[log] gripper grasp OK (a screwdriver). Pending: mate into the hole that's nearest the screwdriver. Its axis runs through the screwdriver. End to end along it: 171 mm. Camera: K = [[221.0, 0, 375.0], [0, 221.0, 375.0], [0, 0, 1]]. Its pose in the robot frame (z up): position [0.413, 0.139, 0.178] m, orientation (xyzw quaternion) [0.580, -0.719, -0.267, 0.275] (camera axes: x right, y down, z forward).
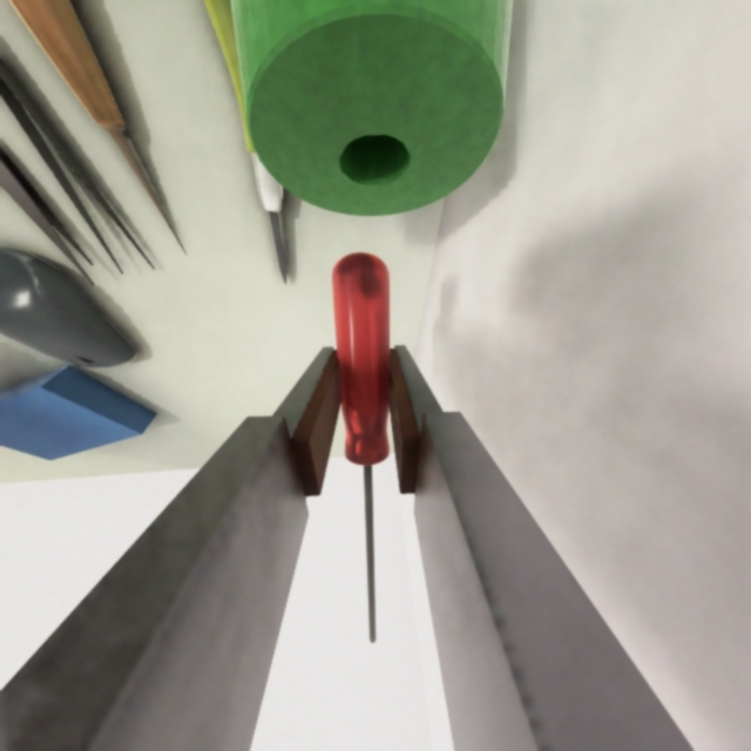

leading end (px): (360, 254)
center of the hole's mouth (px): (374, 163)
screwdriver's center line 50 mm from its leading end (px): (365, 408)
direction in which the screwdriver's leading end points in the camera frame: [-0.02, -0.97, -0.23]
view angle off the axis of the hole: 59 degrees
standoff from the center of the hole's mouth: 26.1 mm
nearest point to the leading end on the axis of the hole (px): (377, 258)
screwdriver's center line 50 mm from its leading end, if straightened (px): (366, 408)

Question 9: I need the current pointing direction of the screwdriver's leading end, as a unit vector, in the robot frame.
[0.83, -0.18, -0.52]

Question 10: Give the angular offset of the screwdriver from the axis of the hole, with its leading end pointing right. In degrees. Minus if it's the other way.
1

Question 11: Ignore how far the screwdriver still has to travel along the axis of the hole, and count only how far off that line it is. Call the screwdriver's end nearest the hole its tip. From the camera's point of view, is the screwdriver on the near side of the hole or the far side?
The near side.

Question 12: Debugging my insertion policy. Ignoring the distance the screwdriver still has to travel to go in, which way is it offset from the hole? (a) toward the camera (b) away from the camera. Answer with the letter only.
a

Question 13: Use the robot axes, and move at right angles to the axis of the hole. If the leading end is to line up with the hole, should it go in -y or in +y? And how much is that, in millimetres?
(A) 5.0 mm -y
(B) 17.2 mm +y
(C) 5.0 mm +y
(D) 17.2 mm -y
A

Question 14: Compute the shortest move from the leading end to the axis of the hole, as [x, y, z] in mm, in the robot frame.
[-3.6, -5.0, -4.2]

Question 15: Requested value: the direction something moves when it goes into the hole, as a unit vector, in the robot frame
[0.83, -0.16, -0.53]
